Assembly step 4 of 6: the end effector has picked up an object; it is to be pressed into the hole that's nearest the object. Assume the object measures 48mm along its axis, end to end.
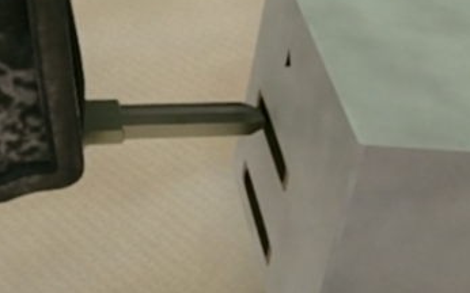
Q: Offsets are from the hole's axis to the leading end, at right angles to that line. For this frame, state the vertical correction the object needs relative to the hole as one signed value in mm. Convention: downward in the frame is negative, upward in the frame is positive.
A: -2.6 mm
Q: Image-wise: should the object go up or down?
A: Down
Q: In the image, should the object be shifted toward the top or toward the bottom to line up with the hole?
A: Toward the bottom
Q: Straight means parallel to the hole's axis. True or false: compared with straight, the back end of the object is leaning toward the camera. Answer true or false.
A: false
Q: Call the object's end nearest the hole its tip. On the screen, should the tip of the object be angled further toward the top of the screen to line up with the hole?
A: No
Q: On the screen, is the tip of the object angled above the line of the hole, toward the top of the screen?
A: Yes
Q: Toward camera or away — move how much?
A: 1.5 mm toward the camera.
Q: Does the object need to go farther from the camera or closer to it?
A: Closer to the camera, by 1.5 mm.
